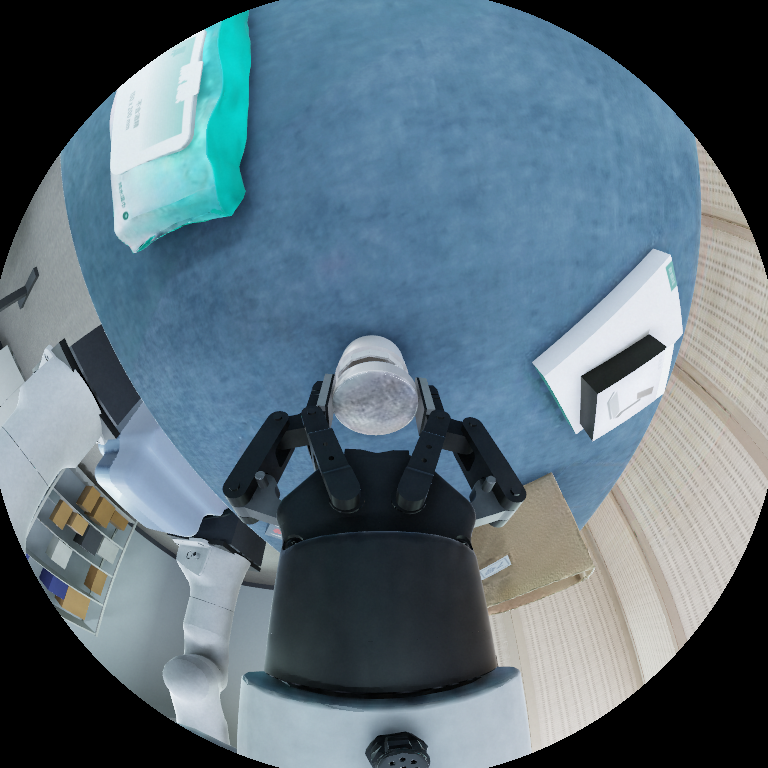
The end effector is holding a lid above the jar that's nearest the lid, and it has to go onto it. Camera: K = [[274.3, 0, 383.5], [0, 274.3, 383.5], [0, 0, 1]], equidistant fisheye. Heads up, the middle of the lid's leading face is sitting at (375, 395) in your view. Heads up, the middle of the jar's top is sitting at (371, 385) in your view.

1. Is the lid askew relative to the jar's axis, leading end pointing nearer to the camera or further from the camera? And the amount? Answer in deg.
Nearer, 4°

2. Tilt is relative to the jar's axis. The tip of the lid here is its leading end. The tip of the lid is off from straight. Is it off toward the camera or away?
toward

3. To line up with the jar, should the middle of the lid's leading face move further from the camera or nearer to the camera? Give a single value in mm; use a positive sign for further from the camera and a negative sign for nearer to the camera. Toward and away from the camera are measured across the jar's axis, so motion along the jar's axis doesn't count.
0.5
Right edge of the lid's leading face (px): (416, 395)
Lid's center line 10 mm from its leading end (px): (375, 405)
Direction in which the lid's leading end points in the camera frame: [-0.02, -0.62, 0.78]
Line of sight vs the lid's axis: 41°
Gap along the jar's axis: 11.9 mm
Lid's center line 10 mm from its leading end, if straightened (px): (375, 404)
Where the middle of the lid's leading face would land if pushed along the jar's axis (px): (375, 385)
